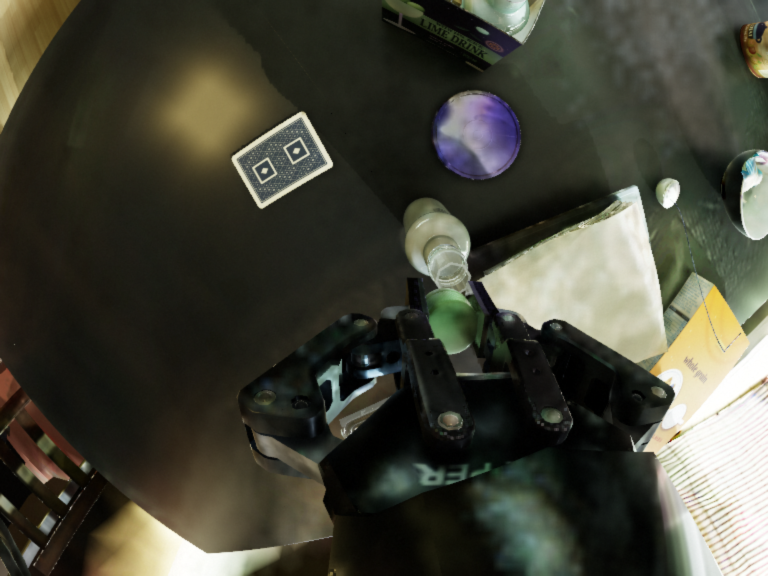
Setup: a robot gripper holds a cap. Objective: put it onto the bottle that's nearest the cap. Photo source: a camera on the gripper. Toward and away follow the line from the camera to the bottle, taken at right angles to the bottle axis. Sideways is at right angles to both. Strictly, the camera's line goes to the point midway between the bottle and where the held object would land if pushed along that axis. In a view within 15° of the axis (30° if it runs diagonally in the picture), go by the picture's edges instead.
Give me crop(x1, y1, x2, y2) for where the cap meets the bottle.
crop(390, 230, 530, 370)
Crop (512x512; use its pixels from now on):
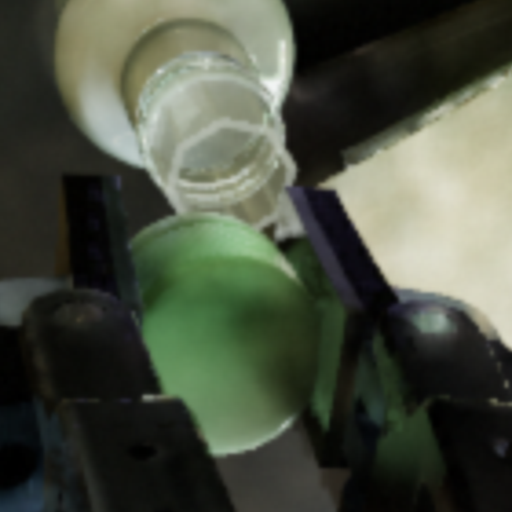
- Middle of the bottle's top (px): (231, 180)
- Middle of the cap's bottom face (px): (196, 302)
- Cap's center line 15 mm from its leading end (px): (213, 338)
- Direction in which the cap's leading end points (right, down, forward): [0.02, -0.23, 0.97]
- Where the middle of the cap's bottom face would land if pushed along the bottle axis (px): (170, 216)
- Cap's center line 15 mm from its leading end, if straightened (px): (212, 357)
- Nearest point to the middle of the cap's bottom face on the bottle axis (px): (266, 262)
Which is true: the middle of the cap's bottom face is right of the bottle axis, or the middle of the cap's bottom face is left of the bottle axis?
Left
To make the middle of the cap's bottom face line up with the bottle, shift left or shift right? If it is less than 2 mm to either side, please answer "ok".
Right
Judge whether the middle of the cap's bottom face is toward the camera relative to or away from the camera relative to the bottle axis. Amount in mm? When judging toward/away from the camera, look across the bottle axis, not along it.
2 mm away
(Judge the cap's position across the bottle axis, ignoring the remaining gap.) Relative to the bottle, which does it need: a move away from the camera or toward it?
toward
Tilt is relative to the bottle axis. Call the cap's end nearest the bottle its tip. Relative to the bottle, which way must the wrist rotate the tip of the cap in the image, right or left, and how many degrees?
Right, 3.6 degrees
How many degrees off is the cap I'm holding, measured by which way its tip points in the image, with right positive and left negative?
-3.6°
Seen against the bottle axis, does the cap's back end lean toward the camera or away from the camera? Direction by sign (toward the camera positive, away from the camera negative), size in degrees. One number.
9.1
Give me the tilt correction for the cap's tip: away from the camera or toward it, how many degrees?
Toward the camera, 9.1°
